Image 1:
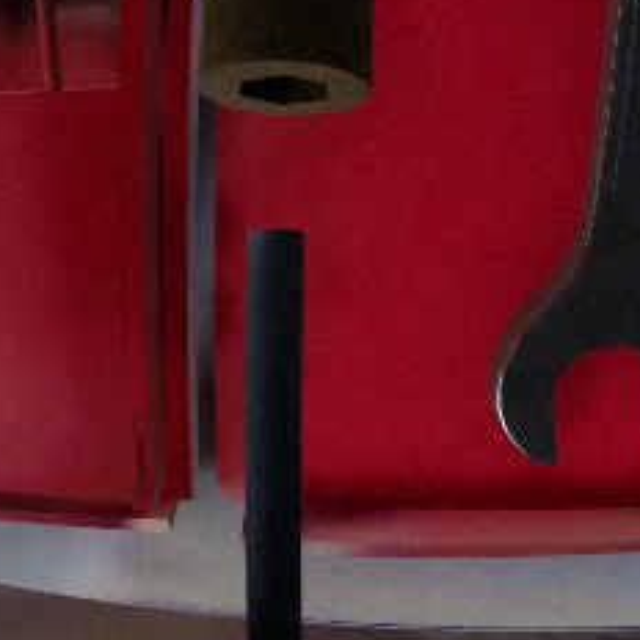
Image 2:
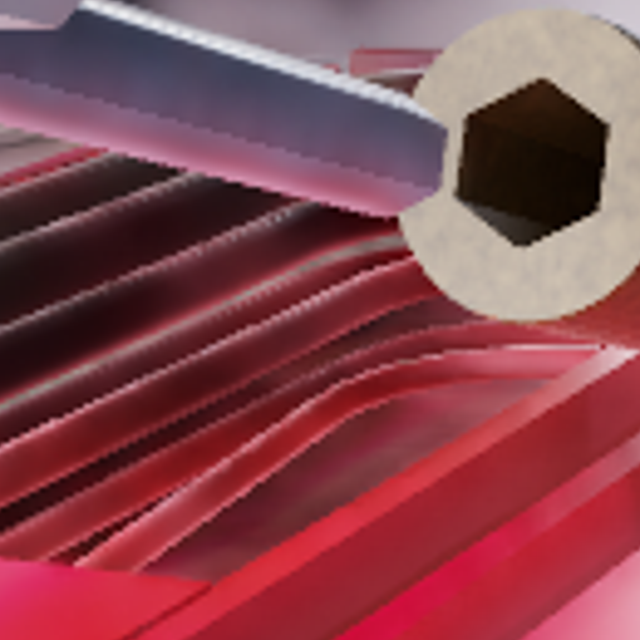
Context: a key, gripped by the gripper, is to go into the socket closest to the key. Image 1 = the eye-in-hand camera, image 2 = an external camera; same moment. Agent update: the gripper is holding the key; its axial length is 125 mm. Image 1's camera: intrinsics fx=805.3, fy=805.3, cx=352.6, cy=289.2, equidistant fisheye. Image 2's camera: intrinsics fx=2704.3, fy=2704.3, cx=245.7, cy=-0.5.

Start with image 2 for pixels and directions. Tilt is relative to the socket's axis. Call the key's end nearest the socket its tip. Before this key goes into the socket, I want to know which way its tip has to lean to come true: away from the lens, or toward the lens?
Toward the lens
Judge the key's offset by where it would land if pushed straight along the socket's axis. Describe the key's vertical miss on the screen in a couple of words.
Too far down
